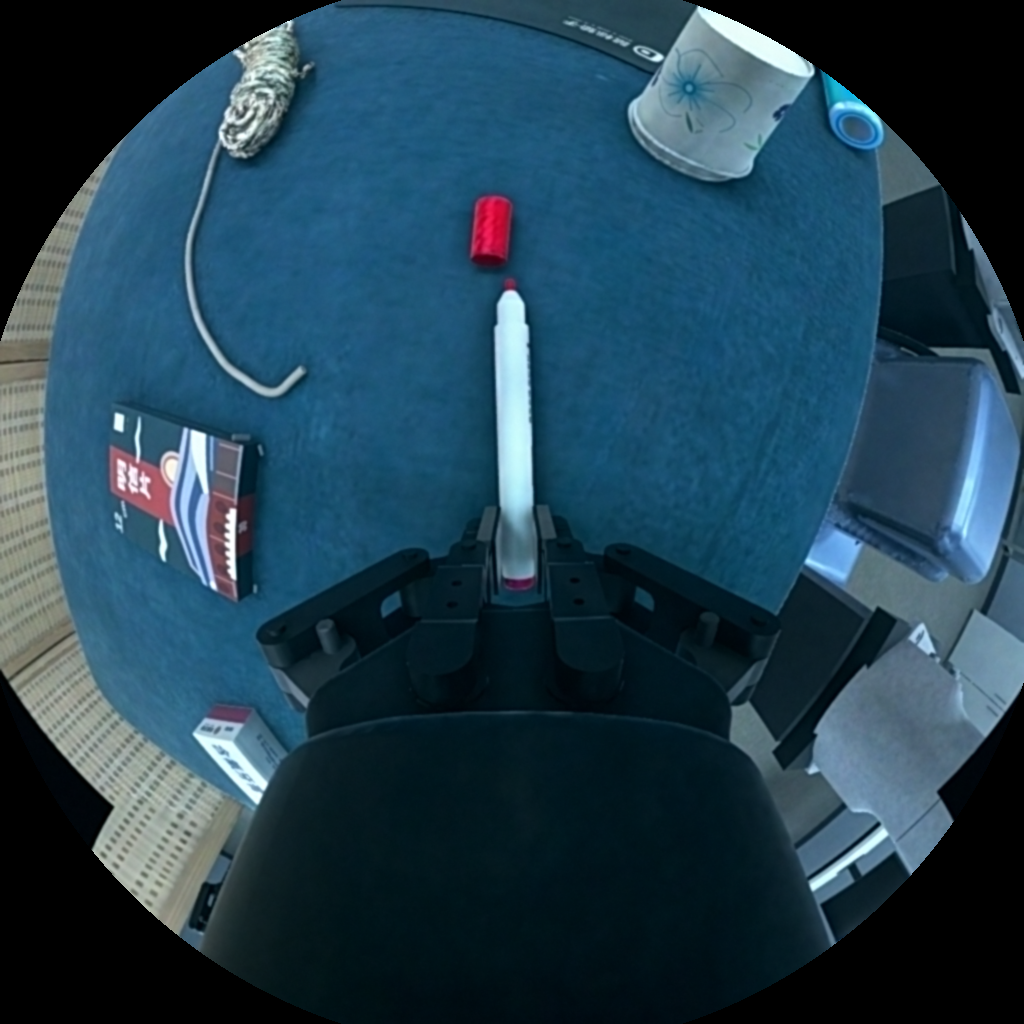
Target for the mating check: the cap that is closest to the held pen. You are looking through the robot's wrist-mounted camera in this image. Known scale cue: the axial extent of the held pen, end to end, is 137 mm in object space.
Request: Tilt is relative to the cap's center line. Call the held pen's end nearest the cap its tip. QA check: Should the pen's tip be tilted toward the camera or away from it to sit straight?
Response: The tip should be tilted 9° toward the camera.
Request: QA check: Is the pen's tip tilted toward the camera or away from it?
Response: The tip is tilted 9° away from the camera.
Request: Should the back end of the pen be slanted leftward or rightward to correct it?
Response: It should be slanted leftward.
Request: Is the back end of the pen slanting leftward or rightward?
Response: It slants rightward.
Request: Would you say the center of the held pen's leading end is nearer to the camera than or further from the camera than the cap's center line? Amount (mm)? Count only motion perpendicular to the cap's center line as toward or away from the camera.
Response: 4.2 mm further
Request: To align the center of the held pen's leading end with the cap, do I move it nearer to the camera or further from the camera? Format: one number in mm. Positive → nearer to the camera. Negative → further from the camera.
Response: 4.2
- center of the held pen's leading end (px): [509, 279]
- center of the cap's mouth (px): [488, 260]
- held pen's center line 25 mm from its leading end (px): [511, 329]
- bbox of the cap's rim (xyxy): [473, 255, 504, 266]
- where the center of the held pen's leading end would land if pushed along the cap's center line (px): [511, 265]
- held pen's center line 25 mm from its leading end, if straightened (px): [506, 331]
